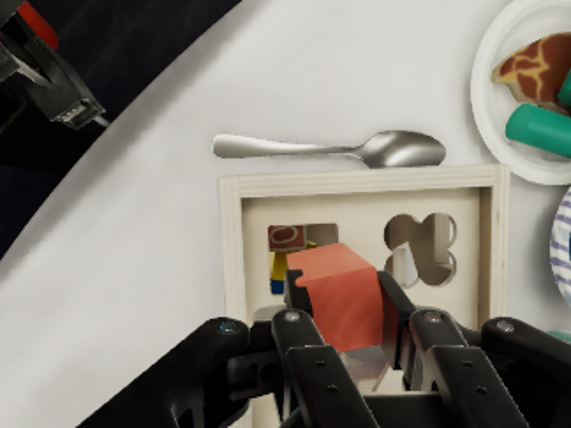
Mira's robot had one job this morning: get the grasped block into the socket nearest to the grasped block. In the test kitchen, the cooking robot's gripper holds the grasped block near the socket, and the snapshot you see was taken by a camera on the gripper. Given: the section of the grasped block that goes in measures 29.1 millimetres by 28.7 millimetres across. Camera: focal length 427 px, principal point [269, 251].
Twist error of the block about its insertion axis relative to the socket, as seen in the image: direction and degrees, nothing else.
counterclockwise 10.7°
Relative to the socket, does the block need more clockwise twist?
Yes.
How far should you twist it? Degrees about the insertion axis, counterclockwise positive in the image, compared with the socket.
-10.7
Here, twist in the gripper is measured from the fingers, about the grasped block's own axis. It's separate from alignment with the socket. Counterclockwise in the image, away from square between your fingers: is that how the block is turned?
Yes
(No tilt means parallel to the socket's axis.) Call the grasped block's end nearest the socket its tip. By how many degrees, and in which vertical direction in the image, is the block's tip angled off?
2.7° up
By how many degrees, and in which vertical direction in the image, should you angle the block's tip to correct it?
2.7° down
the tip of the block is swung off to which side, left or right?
right
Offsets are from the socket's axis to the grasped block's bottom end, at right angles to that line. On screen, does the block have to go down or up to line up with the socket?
Up
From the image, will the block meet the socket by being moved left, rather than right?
Yes
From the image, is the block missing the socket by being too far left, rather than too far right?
No
